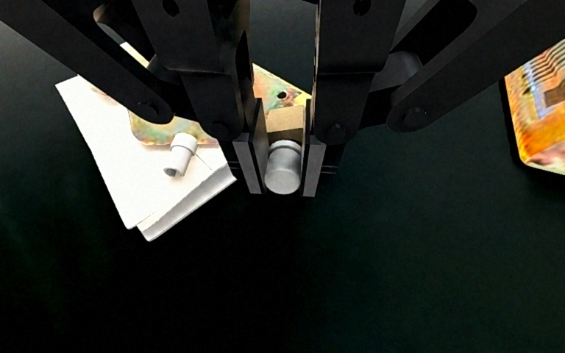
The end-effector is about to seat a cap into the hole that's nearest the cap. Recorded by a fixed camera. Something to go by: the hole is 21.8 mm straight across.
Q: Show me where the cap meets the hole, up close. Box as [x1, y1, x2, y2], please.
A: [240, 110, 340, 210]
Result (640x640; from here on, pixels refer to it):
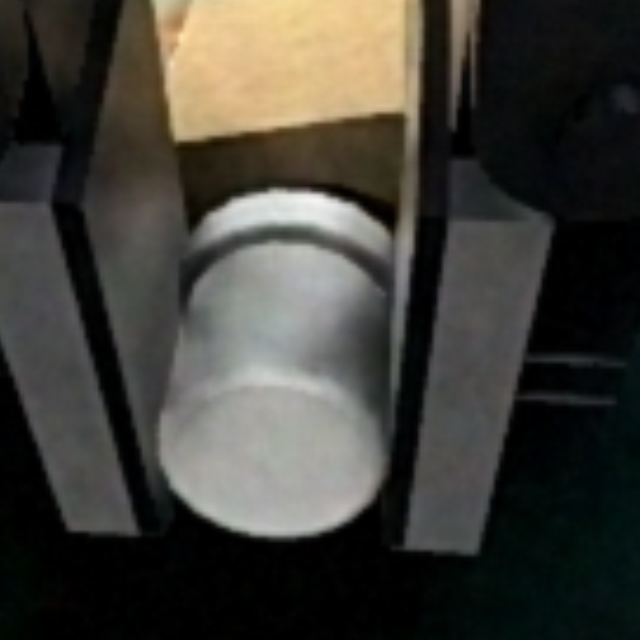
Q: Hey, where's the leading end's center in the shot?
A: (293, 292)
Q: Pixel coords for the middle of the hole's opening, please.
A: (313, 304)
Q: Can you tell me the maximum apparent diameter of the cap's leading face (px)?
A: 244
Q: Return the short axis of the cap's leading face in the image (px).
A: 197
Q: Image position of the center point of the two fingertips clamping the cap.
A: (281, 378)
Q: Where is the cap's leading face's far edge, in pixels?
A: (284, 385)
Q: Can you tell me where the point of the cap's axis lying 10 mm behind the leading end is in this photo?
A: (282, 376)
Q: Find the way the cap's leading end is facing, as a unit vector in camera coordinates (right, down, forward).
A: [0.09, -0.66, 0.75]
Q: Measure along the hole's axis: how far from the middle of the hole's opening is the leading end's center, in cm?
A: 0.3 cm
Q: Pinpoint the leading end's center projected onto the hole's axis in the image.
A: (311, 326)
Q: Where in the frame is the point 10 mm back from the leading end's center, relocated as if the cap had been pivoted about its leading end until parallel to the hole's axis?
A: (283, 374)
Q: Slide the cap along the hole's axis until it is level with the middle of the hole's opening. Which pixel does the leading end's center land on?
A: (295, 270)
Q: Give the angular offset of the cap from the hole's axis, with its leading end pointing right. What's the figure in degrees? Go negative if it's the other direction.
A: 0
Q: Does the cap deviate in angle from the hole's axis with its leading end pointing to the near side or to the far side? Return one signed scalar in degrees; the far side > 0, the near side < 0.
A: -1
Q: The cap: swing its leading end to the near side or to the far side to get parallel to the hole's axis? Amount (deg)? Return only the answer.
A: 1° to the far side
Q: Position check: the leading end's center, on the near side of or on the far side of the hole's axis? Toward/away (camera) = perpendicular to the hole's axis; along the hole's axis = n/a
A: near side
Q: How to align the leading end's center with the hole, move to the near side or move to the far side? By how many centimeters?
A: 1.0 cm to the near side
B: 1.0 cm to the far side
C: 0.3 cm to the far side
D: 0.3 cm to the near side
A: C
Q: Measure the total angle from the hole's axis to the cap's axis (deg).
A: 1
